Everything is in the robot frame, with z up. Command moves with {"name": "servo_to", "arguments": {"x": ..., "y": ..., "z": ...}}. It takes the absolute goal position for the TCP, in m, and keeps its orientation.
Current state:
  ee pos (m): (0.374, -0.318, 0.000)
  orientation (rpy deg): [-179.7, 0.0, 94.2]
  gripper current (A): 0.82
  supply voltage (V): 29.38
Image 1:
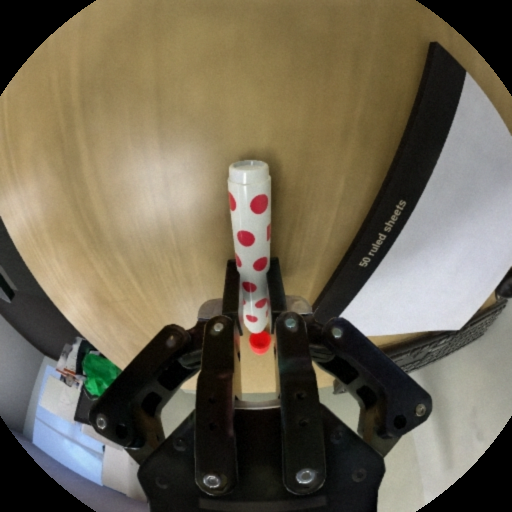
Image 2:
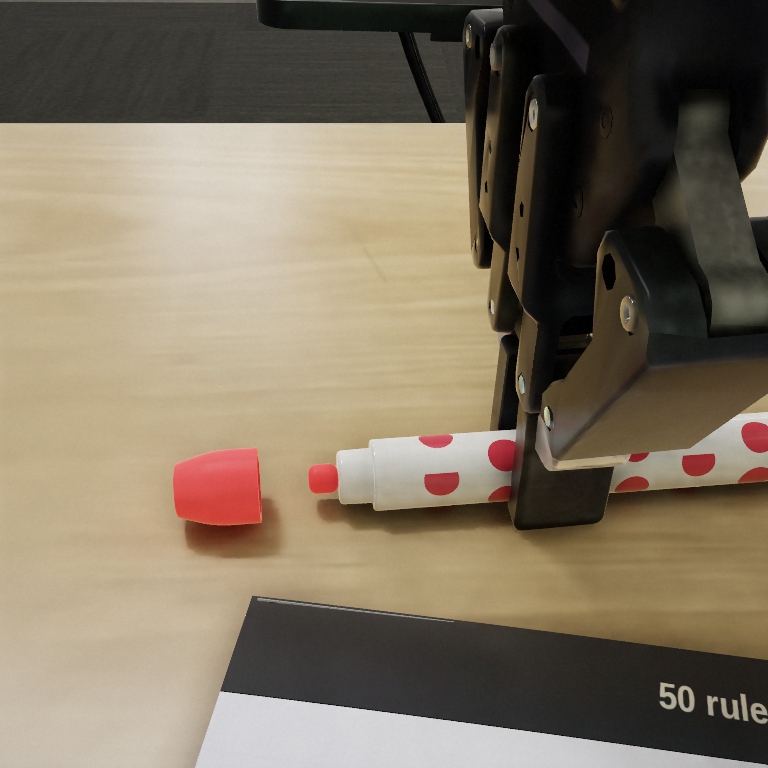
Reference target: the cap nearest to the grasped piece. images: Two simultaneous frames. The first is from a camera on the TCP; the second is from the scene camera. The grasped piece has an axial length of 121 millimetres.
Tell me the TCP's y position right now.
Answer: -0.318

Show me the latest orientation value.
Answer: [-179.7, 0.0, 94.2]

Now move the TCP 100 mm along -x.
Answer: {"name": "servo_to", "arguments": {"x": 0.274, "y": -0.318, "z": 0.000}}
